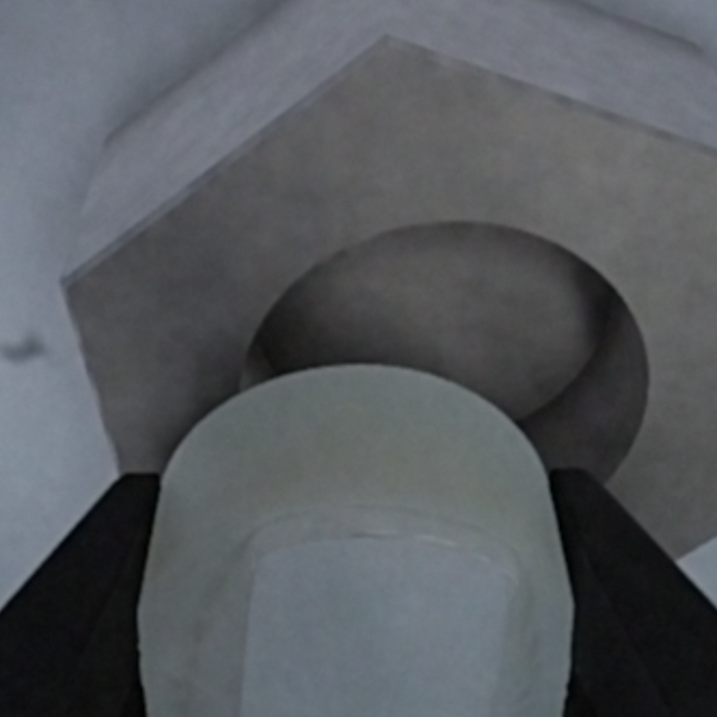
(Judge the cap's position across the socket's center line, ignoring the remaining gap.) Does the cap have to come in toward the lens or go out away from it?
in
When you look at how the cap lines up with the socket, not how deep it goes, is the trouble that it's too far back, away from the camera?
Yes
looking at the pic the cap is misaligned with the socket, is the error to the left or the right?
to the left
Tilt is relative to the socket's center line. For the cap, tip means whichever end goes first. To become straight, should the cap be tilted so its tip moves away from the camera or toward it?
It should be tilted so its tip moves away from the camera.
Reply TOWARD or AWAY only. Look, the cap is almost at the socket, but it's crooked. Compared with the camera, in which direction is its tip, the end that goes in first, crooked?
TOWARD
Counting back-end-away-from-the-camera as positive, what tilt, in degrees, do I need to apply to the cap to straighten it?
-2 degrees
